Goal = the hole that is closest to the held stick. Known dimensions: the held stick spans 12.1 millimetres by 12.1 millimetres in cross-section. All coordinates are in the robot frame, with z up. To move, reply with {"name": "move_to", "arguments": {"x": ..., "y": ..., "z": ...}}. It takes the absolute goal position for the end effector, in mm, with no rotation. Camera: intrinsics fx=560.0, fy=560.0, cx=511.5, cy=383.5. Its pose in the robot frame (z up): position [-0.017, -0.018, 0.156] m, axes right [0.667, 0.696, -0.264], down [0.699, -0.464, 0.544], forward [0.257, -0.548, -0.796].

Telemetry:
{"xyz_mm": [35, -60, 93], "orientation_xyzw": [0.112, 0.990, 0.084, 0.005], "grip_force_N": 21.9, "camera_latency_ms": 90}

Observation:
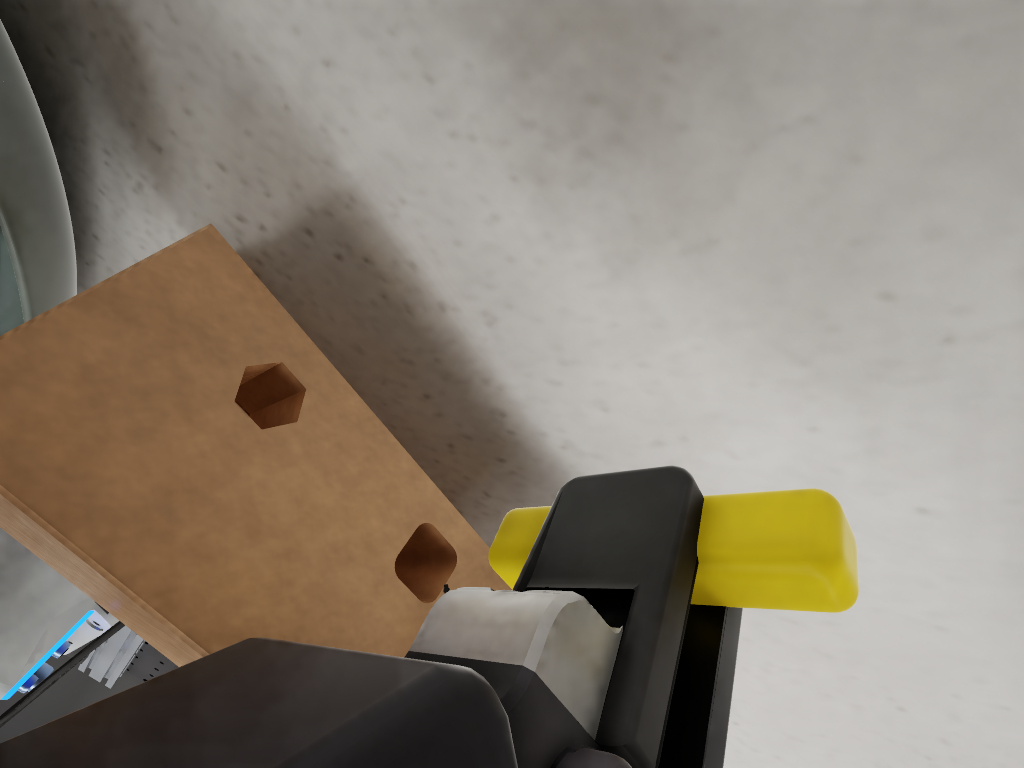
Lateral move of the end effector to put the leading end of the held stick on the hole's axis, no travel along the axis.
{"name": "move_to", "arguments": {"x": 43, "y": -60, "z": 89}}
